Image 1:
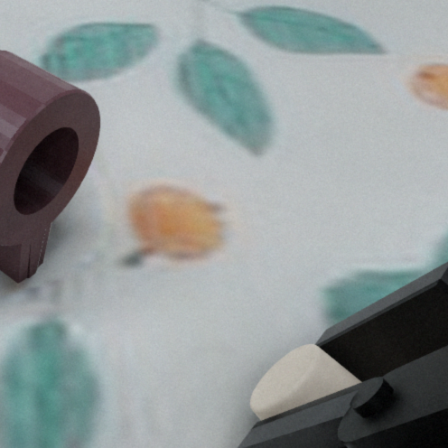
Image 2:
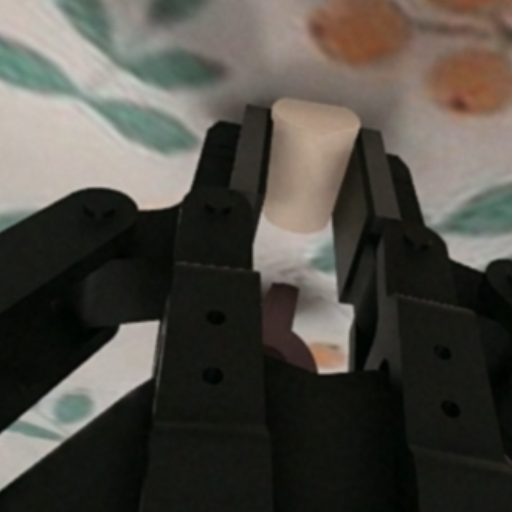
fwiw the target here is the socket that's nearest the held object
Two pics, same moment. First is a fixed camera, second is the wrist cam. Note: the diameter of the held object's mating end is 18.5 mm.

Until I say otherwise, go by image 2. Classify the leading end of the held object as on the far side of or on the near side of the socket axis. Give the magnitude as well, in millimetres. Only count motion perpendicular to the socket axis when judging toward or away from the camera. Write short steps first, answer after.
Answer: Image 2: leading end at (295, 216), socket at (256, 377)
Image 1: leading end at (281, 375), socket at (47, 171)
Let g be the gap along the axis, d the offset away from image 2's camera, and s the offset to the right in image 2
s ≈ -1.1 mm
In image 2 it looks 35.6 mm out along the axis: 0.43 g + 0.9 d + 0.01 s = 35.6
In image 1 it looks 53.4 mm out along the axis: 0.89 g + 0.33 d - 0.31 s = 53.4
Solving: g = 54.6 mm, d = 13.5 mm
Answer: far side, 13.5 mm
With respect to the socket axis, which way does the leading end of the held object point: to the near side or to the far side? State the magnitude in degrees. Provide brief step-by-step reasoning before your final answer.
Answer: If it were straight, the held object would be seen about 38° from end-on
It's seen about 60° from end-on
Its tail end leans 60 - 38 = 22° to the far side, so its leading end points to the near side
Answer: near side, 22°
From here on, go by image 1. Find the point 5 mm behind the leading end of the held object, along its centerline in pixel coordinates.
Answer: (303, 396)
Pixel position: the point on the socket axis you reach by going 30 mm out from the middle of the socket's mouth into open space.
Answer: (175, 251)
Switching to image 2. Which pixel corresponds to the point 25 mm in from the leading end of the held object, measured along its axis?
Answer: (315, 120)
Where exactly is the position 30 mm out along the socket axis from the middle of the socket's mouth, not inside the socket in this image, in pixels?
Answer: (272, 321)
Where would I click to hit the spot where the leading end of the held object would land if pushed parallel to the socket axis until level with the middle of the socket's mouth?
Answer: (265, 331)
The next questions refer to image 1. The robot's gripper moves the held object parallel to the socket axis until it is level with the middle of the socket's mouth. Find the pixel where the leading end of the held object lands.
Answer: (45, 217)
